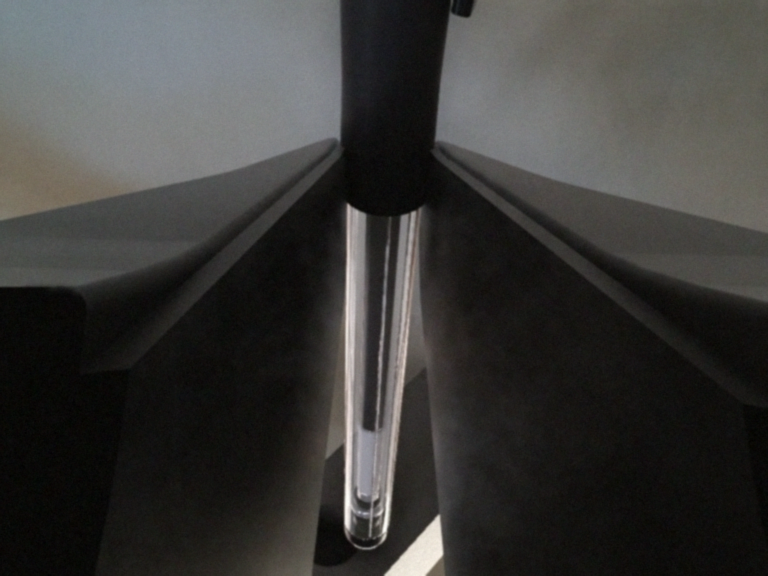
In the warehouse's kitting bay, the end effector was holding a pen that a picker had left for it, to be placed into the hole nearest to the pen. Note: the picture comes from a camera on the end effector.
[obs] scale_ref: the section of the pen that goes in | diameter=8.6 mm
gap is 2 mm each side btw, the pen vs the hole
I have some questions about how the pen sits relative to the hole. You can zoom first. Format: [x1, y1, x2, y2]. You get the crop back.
[260, 336, 500, 576]
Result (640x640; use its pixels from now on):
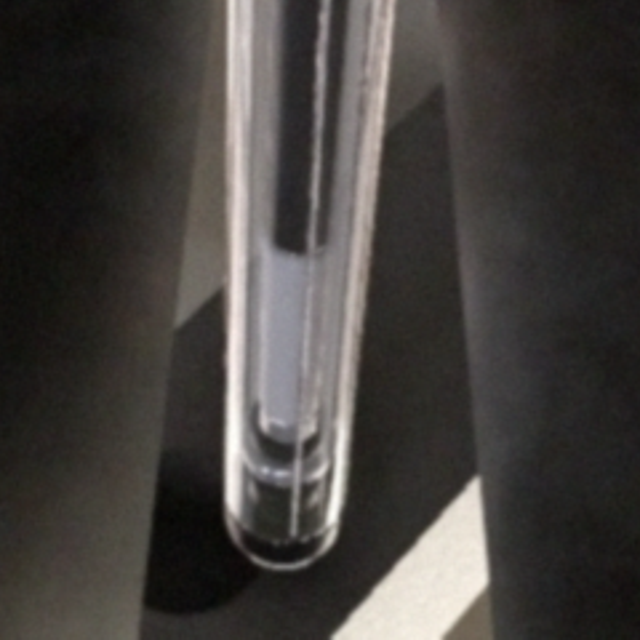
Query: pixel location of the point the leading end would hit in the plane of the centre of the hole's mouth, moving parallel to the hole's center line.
[282, 531]
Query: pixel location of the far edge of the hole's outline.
[190, 447]
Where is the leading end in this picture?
[283, 522]
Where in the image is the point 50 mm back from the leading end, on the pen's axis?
[307, 78]
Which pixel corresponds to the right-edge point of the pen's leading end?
[339, 523]
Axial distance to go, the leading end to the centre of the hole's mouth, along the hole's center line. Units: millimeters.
1.8 mm
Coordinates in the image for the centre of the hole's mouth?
[185, 528]
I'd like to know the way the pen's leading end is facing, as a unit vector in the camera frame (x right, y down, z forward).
[-0.04, 0.72, 0.69]
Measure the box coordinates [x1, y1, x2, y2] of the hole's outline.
[99, 448, 269, 614]
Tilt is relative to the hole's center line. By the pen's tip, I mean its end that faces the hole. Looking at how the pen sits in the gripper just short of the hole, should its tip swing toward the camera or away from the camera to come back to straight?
Its tip should swing 5° away from the camera.
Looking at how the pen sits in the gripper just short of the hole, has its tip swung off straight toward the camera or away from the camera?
Its tip has swung 5° toward the camera.
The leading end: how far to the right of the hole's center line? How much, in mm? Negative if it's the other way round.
7.1
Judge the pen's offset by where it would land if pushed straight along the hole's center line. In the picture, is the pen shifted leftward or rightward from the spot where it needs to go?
It's shifted rightward.
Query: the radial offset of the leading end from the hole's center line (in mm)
7.1 mm
